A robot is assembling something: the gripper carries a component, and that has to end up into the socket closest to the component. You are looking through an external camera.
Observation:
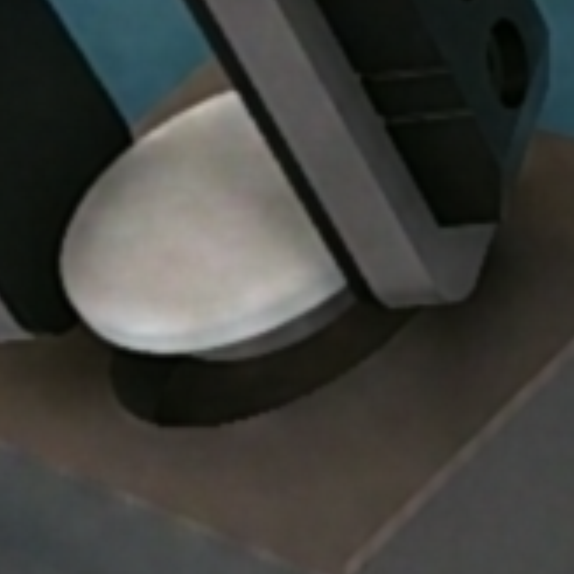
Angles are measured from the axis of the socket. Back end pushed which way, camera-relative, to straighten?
Away from the camera.
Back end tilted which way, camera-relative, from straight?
Toward the camera.
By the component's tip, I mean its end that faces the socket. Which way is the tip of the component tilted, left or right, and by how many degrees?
Left, 3.2 degrees
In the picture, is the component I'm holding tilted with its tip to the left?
Yes
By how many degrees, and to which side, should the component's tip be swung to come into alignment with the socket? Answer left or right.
3.2 degrees, right
